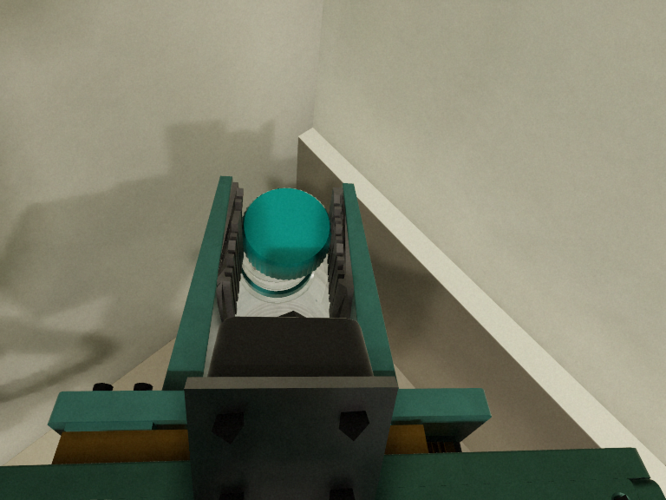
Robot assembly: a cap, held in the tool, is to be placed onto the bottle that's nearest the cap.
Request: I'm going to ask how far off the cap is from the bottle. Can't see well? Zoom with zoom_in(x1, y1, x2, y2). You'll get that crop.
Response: zoom_in(220, 170, 380, 330)
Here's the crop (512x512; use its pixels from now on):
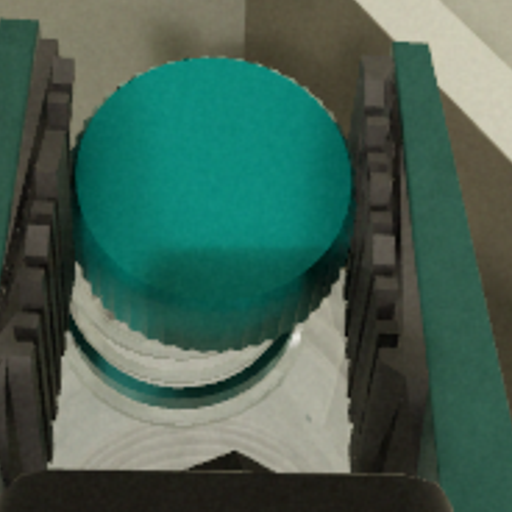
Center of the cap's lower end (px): (212, 222)
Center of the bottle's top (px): (181, 247)
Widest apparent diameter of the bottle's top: 236 px
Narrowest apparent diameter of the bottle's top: 211 px
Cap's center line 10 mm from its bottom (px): (214, 182)
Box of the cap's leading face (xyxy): [70, 103, 350, 353]
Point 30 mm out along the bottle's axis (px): (175, 116)
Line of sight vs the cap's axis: 25.9 degrees
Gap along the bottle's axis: 6.4 mm
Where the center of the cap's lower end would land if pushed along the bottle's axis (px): (212, 246)
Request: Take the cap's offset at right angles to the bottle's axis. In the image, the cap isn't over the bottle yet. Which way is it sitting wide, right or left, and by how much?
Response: Right, 3.6 mm
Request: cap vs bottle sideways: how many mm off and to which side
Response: 3.6 mm, right
